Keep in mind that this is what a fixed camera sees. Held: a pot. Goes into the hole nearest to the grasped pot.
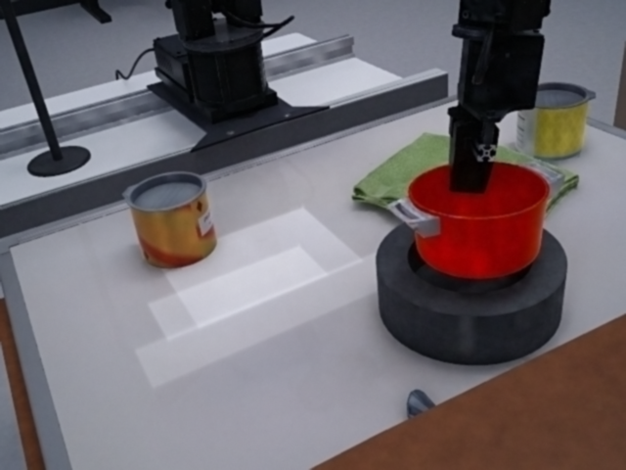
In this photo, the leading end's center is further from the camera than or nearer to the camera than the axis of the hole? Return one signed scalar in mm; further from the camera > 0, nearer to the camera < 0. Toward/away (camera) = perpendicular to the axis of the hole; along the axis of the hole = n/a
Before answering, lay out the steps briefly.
Leading end at (477, 250), hole at (468, 255)
Gap along the axis ≈ 10.9 mm
Pushed straight in, it lands at (476, 263)
Its miss has a component of 7.5 px nearer to the camera
Scale that way ≈ 0.84 px/mm
Offset = 7.5 / 0.84 = 8.9 mm
Final answer: -8.9
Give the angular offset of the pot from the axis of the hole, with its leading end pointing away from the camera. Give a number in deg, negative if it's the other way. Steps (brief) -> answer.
If it were straight, the pot would be seen about 55° from end-on
It's seen about 59° from end-on
Its tail end leans 59 - 55 = 4° further from the camera, so its leading end points nearer to the camera
Final answer: -4
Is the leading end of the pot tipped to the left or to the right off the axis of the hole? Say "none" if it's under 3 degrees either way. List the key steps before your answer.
Leading end at (477, 250)
30 mm back along its center line: (477, 210)
If it were straight, that would be at (478, 212)
The difference has a component of 1.1 px to the left
At about 1.57 px/mm, that's 1.1 / 1.57 = 0.7 mm
Its tail end leans asin(0.7 / 30) = 1° that way, so its leading end points to the right
Final answer: none
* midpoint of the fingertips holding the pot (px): (465, 189)
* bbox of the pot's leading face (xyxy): [421, 223, 535, 280]
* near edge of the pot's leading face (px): (476, 280)
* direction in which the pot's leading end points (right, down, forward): [0.11, 0.87, 0.48]
